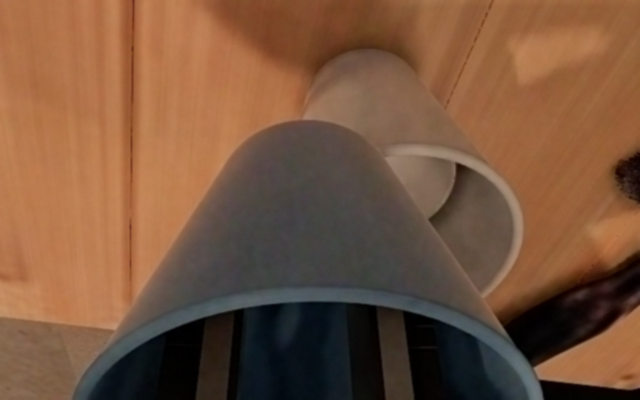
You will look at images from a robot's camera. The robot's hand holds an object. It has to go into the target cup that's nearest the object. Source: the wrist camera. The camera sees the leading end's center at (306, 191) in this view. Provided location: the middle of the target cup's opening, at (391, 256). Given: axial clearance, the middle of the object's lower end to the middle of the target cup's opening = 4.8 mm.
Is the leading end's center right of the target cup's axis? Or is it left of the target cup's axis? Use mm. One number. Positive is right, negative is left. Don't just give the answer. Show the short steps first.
Leading end at (306, 191), target cup at (391, 256)
Gap along the axis ≈ 4.8 mm
Pushed straight in, it lands at (306, 181)
Its miss has a component of 76.1 px left
Scale that way ≈ 3.01 px/mm
Offset = 76.1 / 3.01 = 25.3 mm
So: -25.3
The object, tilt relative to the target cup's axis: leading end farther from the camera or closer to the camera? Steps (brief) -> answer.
Leading end at (306, 191)
50 mm back along its center line: (307, 321)
If it were straight, that would be at (307, 331)
The difference has a component of 9.4 px closer to the camera
At about 2.64 px/mm, that's 9.4 / 2.64 = 3.6 mm
Its rear end leans asin(3.6 / 50) = 4° that way, so its leading end points farther from the camera
So: Farther
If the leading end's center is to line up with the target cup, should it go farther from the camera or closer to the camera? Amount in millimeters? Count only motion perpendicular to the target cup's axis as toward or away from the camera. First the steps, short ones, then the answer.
Leading end at (306, 191), target cup at (391, 256)
Gap along the axis ≈ 4.8 mm
Pushed straight in, it lands at (306, 181)
Its miss has a component of 82.2 px closer to the camera
Scale that way ≈ 2.18 px/mm
Offset = 82.2 / 2.18 = 37.7 mm
So: Farther, 37.7 mm
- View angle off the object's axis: 36 degrees
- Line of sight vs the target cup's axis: 48 degrees
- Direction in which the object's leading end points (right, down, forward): [-0.02, -0.60, 0.80]
